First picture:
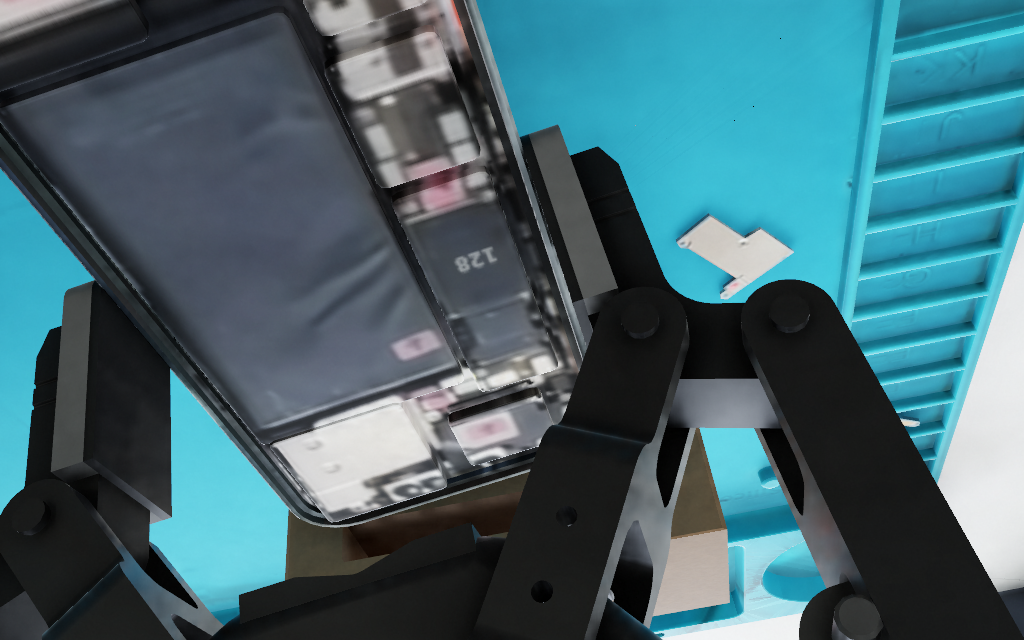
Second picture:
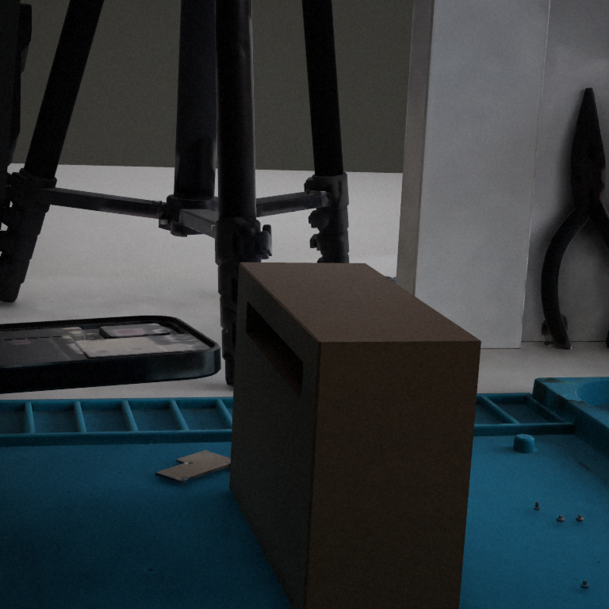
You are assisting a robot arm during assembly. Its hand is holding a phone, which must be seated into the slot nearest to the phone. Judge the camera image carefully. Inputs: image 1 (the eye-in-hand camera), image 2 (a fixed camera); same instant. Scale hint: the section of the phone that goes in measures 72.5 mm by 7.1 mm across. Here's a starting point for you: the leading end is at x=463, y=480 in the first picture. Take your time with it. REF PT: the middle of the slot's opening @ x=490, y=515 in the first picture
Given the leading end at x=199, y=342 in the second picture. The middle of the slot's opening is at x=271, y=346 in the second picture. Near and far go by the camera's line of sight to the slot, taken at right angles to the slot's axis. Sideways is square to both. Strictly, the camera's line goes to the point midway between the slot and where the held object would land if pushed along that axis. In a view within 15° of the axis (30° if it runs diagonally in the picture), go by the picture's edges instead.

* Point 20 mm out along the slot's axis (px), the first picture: x=473, y=475
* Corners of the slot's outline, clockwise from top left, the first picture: x=342, y=524, x=638, y=469, x=646, y=506, x=342, y=562
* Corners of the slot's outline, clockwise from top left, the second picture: x=247, y=300, x=303, y=362, x=301, y=400, x=245, y=332
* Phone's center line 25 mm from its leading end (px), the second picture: x=112, y=348
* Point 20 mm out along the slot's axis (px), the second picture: x=204, y=346
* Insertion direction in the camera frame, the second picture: [0.97, 0.00, 0.24]
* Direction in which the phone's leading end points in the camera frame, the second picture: [0.95, -0.06, 0.30]
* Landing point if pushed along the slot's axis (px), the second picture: x=273, y=341
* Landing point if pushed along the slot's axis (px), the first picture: x=483, y=524

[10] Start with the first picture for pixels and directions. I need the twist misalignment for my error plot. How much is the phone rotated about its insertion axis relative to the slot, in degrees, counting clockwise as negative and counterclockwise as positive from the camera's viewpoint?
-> 5°

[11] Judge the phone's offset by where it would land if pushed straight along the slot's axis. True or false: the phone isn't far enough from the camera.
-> True

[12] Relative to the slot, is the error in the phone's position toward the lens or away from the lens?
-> Toward the lens

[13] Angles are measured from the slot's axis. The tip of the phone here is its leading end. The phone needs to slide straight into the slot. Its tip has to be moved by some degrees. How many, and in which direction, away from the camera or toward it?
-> 4 degrees, away from the camera.

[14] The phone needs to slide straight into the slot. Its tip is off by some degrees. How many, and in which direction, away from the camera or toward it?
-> 4 degrees, toward the camera.

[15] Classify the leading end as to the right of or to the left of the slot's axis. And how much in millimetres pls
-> 2.5 mm left

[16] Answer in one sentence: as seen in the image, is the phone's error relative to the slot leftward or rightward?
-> Its error is leftward.

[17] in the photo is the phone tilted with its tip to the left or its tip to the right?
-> right

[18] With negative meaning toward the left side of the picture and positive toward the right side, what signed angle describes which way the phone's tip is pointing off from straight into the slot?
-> +3°

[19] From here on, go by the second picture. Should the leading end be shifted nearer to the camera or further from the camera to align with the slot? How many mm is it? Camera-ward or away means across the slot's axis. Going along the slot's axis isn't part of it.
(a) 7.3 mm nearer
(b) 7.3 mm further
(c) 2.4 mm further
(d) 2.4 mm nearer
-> c

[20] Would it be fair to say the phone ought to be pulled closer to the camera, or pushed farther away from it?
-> pushed
